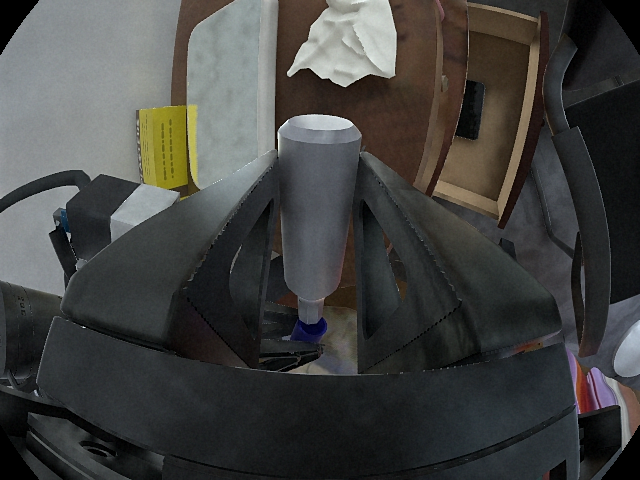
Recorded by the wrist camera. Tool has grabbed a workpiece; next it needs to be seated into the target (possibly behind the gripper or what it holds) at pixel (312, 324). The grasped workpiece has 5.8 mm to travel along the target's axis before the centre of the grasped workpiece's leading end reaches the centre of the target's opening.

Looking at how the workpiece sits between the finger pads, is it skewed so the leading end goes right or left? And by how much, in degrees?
right, 1 degree

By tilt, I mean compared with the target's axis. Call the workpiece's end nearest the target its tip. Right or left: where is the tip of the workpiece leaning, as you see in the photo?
right

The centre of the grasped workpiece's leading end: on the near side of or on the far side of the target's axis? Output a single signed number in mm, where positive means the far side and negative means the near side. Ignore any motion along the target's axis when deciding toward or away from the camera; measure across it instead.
+1

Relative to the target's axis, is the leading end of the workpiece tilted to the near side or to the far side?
far side

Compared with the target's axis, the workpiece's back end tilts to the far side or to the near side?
near side

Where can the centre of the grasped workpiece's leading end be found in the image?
[310, 314]

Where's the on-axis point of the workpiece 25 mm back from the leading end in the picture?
[311, 286]

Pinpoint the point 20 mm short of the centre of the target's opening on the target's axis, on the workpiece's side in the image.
[323, 302]

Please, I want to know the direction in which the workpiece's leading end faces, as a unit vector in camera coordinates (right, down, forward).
[-0.05, 0.76, 0.65]

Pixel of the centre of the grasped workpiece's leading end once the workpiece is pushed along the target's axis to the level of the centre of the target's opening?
[307, 320]

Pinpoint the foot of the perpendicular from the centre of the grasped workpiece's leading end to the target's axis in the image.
[315, 318]

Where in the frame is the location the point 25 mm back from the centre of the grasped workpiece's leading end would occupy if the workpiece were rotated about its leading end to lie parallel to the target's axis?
[323, 284]
